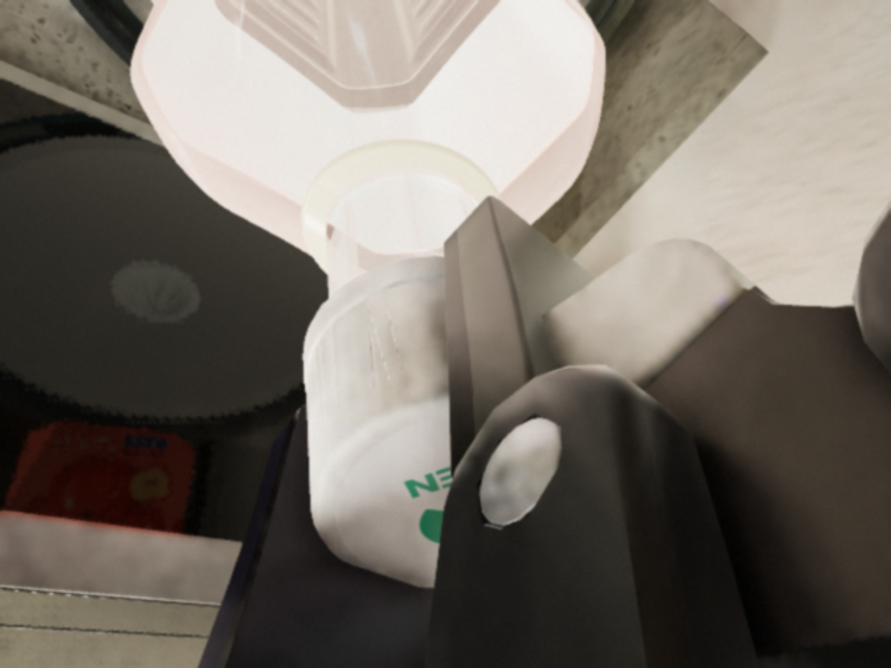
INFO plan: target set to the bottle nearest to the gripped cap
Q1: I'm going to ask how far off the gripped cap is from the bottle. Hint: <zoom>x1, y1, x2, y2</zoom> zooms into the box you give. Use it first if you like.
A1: <zoom>150, 80, 600, 530</zoom>
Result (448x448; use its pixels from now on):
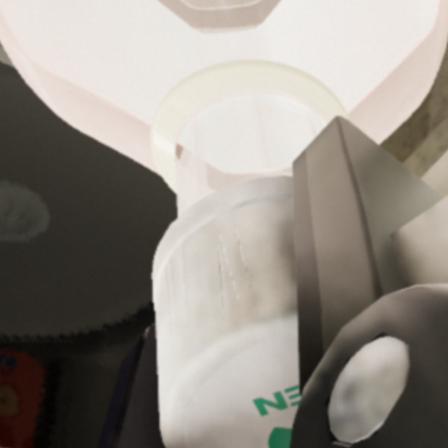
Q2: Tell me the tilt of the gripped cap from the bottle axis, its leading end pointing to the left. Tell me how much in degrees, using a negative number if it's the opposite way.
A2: 2
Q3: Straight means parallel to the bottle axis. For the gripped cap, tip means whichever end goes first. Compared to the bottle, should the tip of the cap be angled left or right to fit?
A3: Right.
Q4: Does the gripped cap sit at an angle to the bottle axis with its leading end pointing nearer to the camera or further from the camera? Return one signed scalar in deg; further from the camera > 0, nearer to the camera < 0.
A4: 9
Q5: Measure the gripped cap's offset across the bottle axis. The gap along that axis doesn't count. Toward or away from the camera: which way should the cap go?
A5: Away from the camera
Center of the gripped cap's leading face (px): (277, 278)
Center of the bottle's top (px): (271, 239)
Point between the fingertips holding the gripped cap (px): (287, 288)
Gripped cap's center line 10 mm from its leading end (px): (289, 334)
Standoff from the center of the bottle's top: 9 mm
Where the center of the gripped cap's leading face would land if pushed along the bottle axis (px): (269, 231)
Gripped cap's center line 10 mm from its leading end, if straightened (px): (288, 343)
